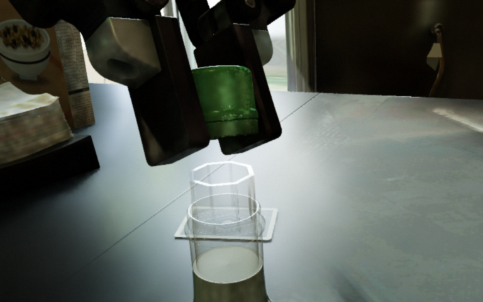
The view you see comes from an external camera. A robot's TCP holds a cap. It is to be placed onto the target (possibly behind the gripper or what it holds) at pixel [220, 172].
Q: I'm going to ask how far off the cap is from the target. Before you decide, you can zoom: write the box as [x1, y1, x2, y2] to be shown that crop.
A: [70, 10, 280, 220]
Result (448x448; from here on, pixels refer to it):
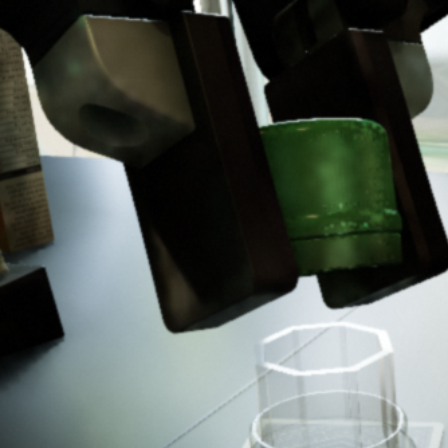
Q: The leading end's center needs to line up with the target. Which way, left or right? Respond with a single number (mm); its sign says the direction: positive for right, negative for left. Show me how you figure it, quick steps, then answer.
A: Leading end at (313, 274), target at (321, 347)
Gap along the axis ≈ 11.0 mm
Pushed straight on, it lands at (319, 347)
Its miss has a component of 2.8 px left
Scale that way ≈ 7.02 px/mm
Offset = 2.8 / 7.02 = 0.4 mm
=> 0.4
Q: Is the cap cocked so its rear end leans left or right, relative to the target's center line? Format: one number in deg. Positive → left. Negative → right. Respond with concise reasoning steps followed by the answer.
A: Leading end at (313, 274)
10 mm back along its center line: (305, 203)
If it were straight, that would be at (307, 204)
The difference has a component of 2.5 px left
At about 7.27 px/mm, that's 2.5 / 7.27 = 0.3 mm
Its rear end leans asin(0.3 / 10) = 2° that way, so its leading end points right
=> 2
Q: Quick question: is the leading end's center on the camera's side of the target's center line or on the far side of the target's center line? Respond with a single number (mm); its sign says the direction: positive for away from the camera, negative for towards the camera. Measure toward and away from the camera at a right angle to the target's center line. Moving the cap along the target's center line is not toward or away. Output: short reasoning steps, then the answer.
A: Leading end at (313, 274), target at (321, 347)
Gap along the axis ≈ 11.0 mm
Pushed straight on, it lands at (319, 347)
Its miss has a component of 0.1 px away from the camera
Scale that way ≈ 2.56 px/mm
Offset = 0.1 / 2.56 = 0.0 mm
=> 0.0
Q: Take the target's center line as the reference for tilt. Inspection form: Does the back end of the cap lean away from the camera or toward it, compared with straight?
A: The back end leans 19° away from the camera.
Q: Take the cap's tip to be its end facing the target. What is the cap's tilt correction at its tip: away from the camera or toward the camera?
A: The tip needs 19° away from the camera.
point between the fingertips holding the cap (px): (315, 302)
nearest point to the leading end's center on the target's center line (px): (316, 274)
